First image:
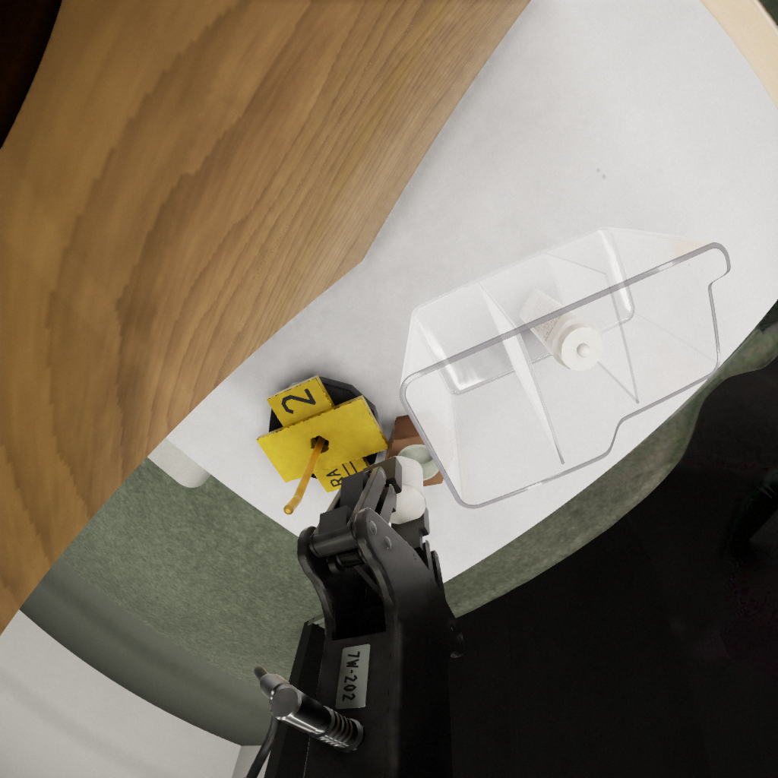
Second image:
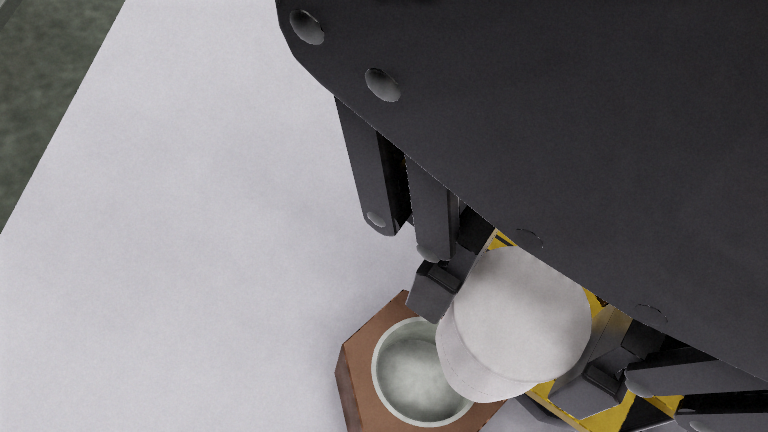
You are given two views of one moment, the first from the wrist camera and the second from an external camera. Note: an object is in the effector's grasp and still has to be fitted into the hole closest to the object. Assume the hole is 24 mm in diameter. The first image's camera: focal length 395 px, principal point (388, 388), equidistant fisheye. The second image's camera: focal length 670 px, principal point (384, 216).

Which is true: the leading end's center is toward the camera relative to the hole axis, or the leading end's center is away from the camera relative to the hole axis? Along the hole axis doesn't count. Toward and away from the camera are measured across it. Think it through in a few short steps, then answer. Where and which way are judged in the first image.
The first image: leading end at (401, 473), hole at (418, 463)
The second image: leading end at (487, 349), hole at (426, 369)
Let g be the gap along the axis, d the offset away from the first image's camera, and s the offset to the right in the first image
s ≈ -9.2 mm
In the first image it looks 5.7 mm out along the axis: 0.59 g + 0.81 d + 0.03 s = 5.7
In the second image it looks 7.8 mm across the axis (right is positive): -0.92 d - 0.4 s = 7.8
Solving: g = 16.3 mm, d = -4.5 mm
=> toward
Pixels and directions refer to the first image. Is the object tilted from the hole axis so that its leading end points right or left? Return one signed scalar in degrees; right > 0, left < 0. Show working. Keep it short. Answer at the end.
Leading end at (401, 473)
20 mm back along its center line: (399, 497)
If it were straight, that would be at (398, 497)
The difference has a component of 1.0 px right
At about 2.02 px/mm, that's 1.0 / 2.02 = 0.5 mm
Its tail end leans asin(0.5 / 20) = 1° that way, so its leading end points left
=> -1
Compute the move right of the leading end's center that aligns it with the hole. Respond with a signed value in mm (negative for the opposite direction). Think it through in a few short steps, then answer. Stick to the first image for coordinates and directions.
Leading end at (401, 473), hole at (418, 463)
Gap along the axis ≈ 16.4 mm
Pushed straight in, it lands at (402, 456)
Its miss has a component of 16.1 px left
Scale that way ≈ 1.74 px/mm
Offset = 16.1 / 1.74 = 9.3 mm
=> 9.3
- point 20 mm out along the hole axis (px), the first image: (417, 484)
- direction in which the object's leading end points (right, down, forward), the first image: [0.06, -0.43, 0.90]
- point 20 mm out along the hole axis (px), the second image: (444, 345)
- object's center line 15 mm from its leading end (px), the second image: (506, 328)
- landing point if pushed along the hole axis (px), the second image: (469, 368)
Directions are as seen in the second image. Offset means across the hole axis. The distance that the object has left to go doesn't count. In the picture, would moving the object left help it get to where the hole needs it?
Yes
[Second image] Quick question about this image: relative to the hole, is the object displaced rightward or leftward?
It's displaced rightward.
